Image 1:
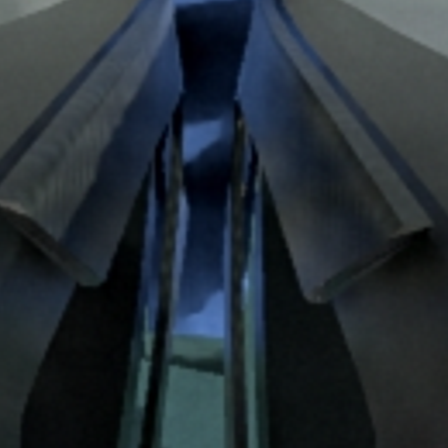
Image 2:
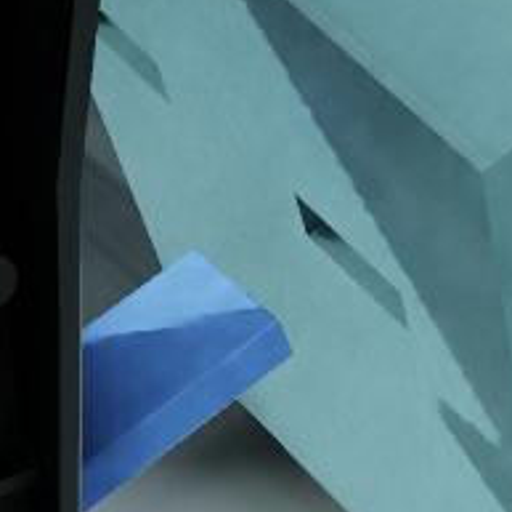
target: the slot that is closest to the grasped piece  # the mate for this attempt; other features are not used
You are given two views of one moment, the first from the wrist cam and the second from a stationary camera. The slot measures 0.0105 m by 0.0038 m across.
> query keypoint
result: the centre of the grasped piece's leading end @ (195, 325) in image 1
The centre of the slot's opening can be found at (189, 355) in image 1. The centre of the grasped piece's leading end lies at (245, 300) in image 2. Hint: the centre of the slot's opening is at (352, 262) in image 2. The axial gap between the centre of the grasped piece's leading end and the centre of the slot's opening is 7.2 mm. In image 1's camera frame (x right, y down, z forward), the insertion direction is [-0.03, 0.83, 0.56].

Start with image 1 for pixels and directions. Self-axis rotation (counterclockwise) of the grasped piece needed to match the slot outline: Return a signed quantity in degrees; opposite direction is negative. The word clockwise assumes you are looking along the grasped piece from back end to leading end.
-11
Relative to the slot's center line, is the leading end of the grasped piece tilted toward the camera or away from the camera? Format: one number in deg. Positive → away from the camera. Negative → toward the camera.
1
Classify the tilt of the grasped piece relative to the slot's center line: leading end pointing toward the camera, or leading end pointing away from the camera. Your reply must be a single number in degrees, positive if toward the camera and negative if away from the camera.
-1
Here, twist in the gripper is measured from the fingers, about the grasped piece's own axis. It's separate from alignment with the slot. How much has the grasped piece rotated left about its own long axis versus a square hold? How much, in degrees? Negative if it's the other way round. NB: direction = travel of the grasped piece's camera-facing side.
0
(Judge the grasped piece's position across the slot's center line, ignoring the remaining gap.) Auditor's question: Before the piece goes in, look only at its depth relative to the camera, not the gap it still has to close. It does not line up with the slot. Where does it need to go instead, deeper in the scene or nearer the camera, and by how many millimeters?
Deeper in the scene, 2.3 mm
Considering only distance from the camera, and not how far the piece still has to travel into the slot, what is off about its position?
It is too close to the camera
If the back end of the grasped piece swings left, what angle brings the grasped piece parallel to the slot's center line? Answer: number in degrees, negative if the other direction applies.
-1
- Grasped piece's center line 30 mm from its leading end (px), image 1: (208, 77)
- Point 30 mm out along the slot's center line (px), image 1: (203, 129)
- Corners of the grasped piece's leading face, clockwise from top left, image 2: (194, 246), (281, 317), (297, 354), (211, 283)
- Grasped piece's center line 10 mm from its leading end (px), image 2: (113, 397)
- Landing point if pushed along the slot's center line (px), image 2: (337, 231)
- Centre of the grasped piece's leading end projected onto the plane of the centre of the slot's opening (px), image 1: (192, 371)
